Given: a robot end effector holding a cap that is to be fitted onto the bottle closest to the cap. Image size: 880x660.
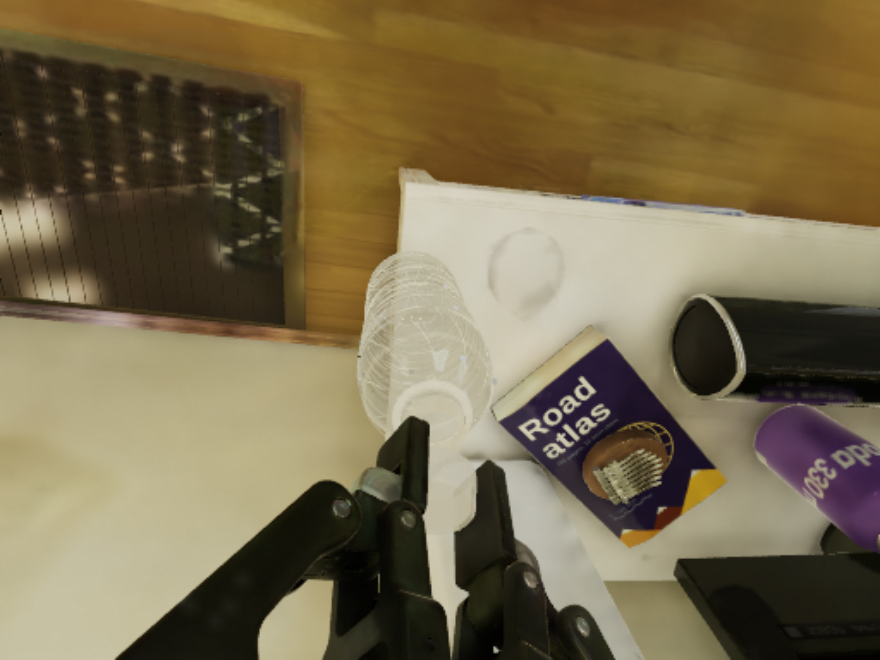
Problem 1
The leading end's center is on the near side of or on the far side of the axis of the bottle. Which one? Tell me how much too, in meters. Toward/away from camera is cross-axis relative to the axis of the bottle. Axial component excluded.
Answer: 0.0054 m to the far side
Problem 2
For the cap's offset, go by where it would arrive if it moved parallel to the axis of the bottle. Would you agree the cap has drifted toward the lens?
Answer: No
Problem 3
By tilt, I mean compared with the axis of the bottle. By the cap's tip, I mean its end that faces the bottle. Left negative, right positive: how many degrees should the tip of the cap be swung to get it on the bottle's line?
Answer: -10°
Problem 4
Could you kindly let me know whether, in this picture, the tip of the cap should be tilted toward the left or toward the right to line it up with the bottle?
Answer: The tip should be tilted toward the left.
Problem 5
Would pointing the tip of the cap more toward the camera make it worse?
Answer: Yes
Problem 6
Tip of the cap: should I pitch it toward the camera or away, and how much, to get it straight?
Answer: Away, 11°
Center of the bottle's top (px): [435, 435]
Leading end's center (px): [434, 476]
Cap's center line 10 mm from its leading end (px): [432, 500]
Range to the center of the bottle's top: 18.5 cm
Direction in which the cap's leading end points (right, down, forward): [0.06, -0.54, 0.84]
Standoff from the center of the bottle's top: 0.0160 m
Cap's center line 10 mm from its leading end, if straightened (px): [437, 495]
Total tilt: 15 degrees
